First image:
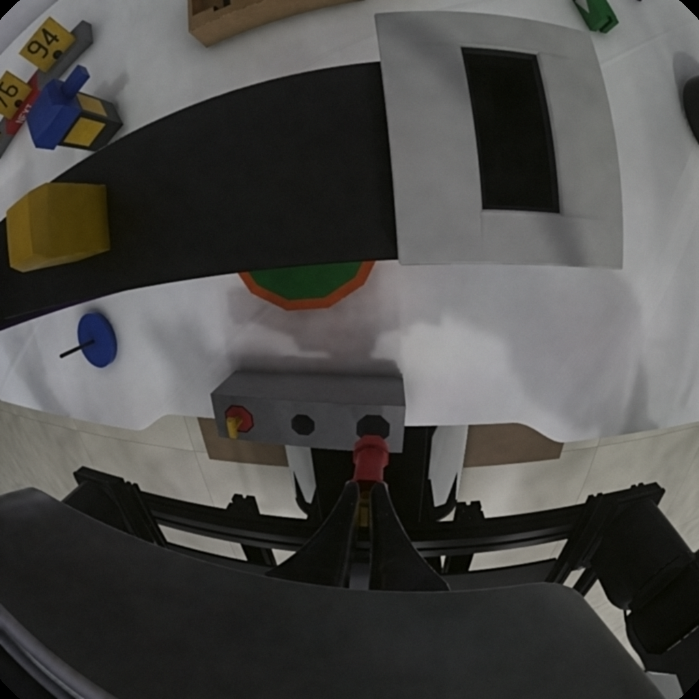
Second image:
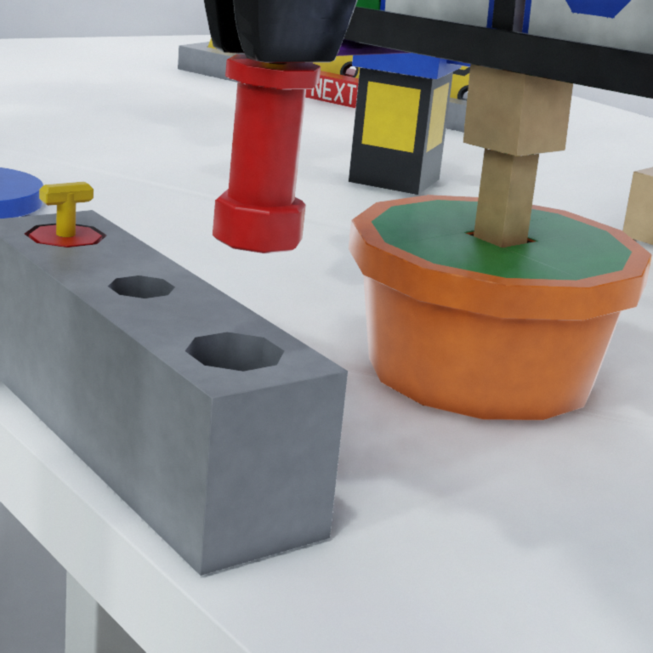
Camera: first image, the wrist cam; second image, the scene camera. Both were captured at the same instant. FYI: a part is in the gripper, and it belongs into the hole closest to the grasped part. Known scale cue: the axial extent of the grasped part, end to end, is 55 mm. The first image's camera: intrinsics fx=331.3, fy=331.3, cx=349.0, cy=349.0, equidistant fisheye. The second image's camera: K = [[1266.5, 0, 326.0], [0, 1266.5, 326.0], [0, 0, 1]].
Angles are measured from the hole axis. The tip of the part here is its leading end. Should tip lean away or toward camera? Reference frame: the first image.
toward

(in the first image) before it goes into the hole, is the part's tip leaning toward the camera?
no

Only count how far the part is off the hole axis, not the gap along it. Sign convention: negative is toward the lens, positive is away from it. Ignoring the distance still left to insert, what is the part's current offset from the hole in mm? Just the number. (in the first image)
-4

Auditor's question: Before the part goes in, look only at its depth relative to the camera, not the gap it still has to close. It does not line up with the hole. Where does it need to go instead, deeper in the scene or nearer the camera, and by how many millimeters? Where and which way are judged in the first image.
Deeper in the scene, 4 mm

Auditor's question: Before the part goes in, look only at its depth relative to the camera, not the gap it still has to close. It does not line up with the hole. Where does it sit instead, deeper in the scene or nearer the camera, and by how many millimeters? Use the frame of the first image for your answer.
Nearer the camera, 4 mm
